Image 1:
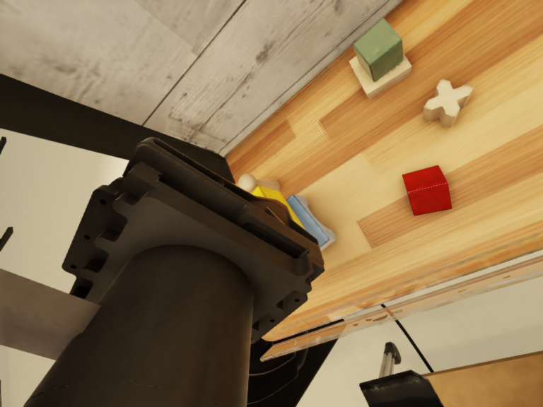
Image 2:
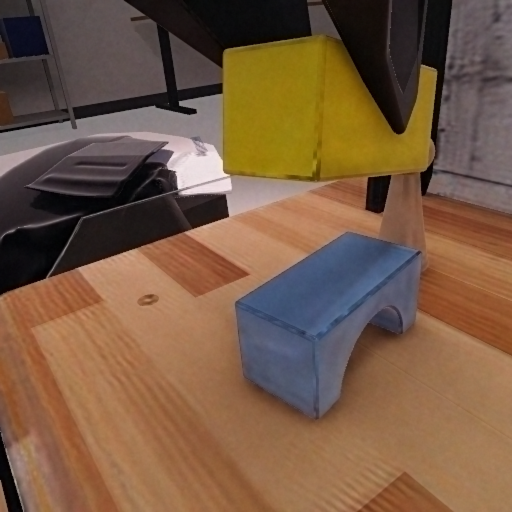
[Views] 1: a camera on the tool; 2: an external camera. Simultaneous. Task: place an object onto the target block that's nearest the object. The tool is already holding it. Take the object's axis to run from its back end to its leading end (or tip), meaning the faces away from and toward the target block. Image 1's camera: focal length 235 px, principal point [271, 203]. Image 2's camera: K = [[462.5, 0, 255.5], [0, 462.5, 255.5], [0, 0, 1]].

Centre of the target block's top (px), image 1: [299, 224]
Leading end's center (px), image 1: [285, 225]
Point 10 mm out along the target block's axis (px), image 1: [295, 225]
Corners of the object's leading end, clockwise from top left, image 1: [280, 191], [314, 241], [291, 263], [262, 212]
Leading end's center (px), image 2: [334, 172]
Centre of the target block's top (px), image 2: [334, 273]
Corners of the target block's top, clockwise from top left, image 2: [231, 301], [347, 229], [425, 249], [316, 340]
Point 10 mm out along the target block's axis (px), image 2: [334, 245]
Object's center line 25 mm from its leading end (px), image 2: [340, 77]
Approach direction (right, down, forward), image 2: [0.08, 0.89, 0.46]
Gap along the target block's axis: 32.7 mm
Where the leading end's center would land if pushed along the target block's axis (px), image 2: [334, 274]
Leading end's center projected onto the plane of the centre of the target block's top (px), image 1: [300, 225]

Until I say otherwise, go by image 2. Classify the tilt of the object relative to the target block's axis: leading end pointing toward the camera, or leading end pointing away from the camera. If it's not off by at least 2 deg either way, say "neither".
Toward

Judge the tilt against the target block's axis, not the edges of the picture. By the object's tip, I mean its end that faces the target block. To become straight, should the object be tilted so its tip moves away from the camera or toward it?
It should be tilted so its tip moves away from the camera.

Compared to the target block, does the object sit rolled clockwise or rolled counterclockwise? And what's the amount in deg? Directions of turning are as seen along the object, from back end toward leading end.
Counterclockwise, 2 deg

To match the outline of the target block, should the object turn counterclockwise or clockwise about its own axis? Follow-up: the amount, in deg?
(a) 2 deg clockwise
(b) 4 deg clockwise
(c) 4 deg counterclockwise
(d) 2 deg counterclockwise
a

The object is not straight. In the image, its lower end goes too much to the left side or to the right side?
left

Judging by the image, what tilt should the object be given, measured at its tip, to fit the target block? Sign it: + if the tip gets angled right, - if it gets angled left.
3°
